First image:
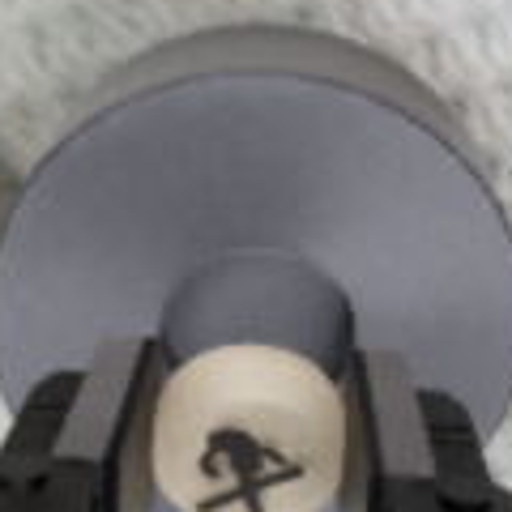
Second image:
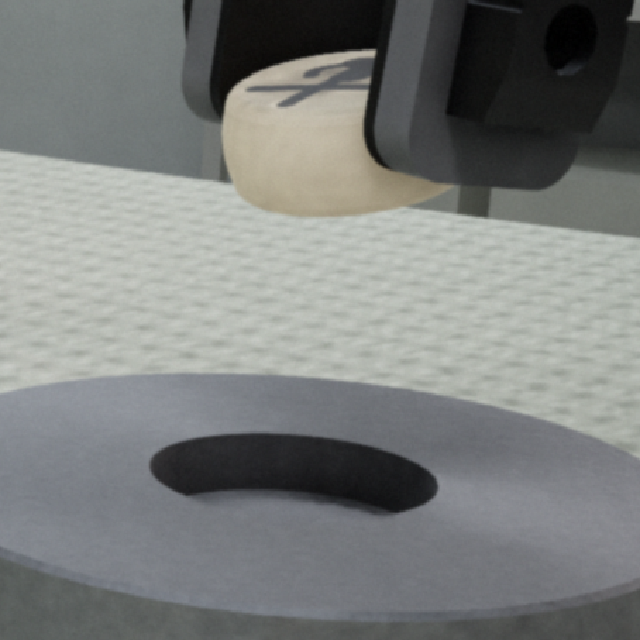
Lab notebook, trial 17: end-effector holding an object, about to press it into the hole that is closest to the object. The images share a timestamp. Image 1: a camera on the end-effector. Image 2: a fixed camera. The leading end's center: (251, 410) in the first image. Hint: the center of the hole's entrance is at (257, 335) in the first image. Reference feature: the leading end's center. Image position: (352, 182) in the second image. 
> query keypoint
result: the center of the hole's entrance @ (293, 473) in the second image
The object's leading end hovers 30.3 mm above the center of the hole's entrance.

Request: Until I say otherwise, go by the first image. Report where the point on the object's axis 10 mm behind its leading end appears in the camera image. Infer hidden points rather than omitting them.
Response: (247, 466)
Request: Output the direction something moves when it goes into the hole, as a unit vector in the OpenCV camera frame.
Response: [0.00, -0.41, 0.91]
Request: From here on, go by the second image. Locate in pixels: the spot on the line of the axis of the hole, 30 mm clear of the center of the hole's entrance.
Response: (316, 188)
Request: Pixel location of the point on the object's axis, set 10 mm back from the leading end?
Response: (343, 86)
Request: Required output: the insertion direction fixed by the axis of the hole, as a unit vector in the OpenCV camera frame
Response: [-0.05, 0.96, 0.29]
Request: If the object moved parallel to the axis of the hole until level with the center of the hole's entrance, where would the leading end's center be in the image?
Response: (327, 468)
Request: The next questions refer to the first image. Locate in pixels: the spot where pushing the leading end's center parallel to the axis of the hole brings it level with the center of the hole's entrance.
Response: (258, 308)
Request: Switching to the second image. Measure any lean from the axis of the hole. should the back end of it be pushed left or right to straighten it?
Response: right
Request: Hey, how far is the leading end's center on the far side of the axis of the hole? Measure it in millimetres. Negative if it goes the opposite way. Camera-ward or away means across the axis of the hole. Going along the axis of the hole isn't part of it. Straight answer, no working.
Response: 2.9
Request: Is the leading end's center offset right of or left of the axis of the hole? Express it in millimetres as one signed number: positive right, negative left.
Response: 3.5
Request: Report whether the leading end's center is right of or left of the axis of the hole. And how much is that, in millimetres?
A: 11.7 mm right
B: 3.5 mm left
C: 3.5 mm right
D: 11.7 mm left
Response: C
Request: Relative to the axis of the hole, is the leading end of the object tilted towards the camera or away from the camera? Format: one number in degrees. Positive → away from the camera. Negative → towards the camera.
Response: 8
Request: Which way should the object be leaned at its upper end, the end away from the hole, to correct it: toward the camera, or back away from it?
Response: Back away from it
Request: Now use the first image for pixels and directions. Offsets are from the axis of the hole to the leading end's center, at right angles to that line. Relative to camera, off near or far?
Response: Near
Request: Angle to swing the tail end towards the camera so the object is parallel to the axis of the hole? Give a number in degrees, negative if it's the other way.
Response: 12
